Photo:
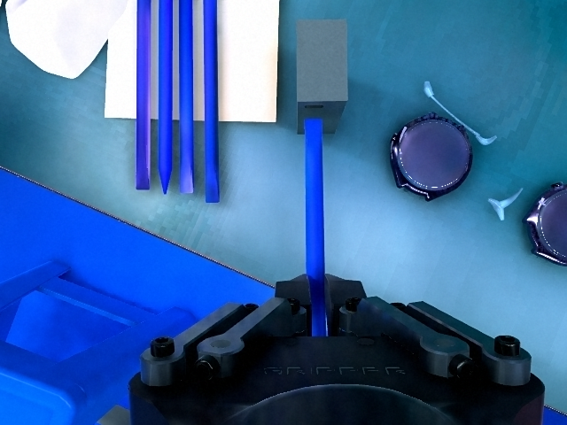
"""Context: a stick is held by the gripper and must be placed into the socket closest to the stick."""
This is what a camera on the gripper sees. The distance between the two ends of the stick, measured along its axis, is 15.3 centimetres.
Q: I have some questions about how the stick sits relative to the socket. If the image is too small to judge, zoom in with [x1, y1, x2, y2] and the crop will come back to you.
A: [270, 80, 370, 180]
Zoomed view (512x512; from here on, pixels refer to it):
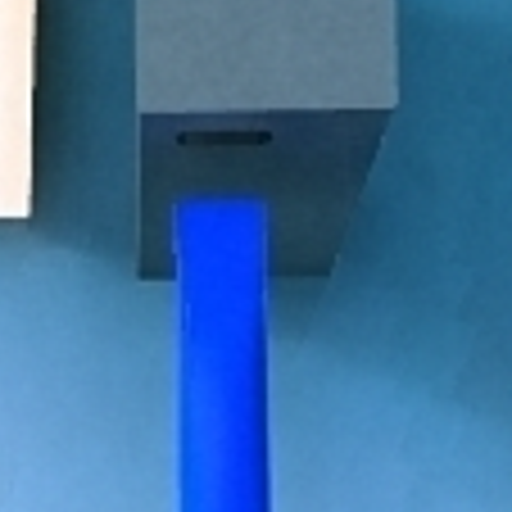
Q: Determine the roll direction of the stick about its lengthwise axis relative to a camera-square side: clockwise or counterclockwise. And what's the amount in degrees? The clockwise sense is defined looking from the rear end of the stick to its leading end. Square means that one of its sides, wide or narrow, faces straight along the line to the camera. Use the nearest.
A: 0 degrees
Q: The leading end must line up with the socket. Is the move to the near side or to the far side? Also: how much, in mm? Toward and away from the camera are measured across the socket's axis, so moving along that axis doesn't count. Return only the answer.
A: 1.9 mm to the near side
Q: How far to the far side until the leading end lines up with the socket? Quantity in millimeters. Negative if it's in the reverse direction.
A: -1.9
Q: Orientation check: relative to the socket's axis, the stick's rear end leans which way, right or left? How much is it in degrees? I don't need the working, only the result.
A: 0 degrees
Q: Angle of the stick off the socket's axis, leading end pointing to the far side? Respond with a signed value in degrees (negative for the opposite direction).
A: 13
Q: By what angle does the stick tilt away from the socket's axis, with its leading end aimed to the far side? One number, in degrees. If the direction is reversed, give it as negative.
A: 13
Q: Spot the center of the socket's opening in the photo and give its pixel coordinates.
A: (223, 138)
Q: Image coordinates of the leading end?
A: (220, 201)
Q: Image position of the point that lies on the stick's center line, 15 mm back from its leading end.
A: (222, 350)
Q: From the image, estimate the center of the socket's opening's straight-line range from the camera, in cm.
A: 25.3 cm
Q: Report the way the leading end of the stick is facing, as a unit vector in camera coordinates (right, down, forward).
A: [0.00, -0.96, 0.27]
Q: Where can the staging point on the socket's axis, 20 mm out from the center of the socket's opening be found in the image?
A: (226, 352)
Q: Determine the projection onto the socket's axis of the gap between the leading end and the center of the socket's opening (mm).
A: 5.5
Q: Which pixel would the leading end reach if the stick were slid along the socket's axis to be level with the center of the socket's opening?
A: (219, 143)
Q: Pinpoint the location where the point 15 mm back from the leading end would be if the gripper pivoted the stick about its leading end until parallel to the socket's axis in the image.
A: (222, 361)
